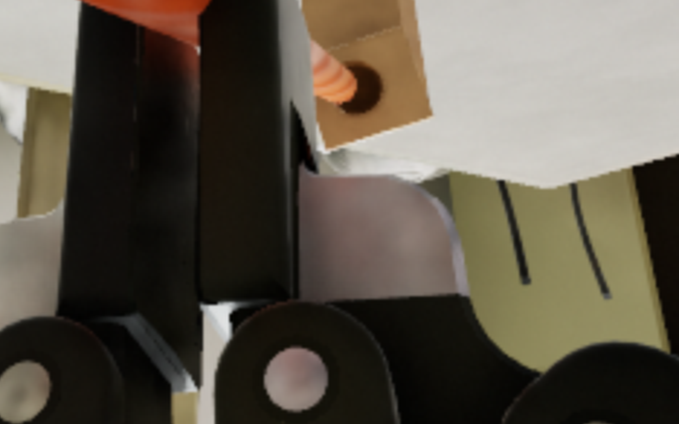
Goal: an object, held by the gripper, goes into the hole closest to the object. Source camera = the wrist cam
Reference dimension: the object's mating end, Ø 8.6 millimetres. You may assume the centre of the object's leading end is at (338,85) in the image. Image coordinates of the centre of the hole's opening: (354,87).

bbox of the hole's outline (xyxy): [327, 60, 382, 114]
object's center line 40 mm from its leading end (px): (321,74)
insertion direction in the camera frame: [0.21, 0.09, 0.97]
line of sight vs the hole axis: 4°
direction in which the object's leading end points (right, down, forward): [0.24, 0.10, 0.97]

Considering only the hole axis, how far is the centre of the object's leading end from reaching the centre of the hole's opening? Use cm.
Hard to tell from nearly end-on: roughly 0 to 1.7 cm. A look from the side would settle it.
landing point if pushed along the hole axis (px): (339,85)

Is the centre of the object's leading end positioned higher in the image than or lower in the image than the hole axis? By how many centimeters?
0.0 cm

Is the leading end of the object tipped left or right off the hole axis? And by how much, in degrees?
right, 1°

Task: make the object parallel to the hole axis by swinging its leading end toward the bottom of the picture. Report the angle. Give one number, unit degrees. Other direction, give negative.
-1
